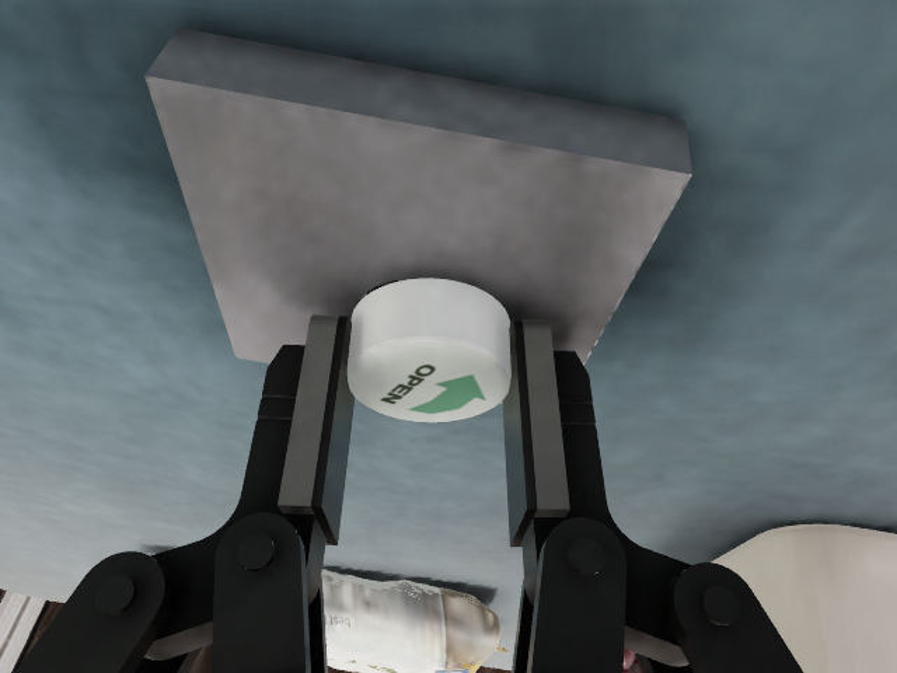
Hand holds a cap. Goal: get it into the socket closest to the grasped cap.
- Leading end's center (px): (430, 327)
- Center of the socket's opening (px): (432, 329)
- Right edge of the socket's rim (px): (509, 344)
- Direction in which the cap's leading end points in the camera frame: [0.01, -0.83, 0.55]
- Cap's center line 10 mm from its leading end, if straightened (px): (423, 369)
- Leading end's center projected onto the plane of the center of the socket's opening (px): (432, 319)
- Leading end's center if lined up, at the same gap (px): (430, 338)

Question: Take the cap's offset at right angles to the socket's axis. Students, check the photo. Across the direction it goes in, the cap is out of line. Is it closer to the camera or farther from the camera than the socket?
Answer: Closer
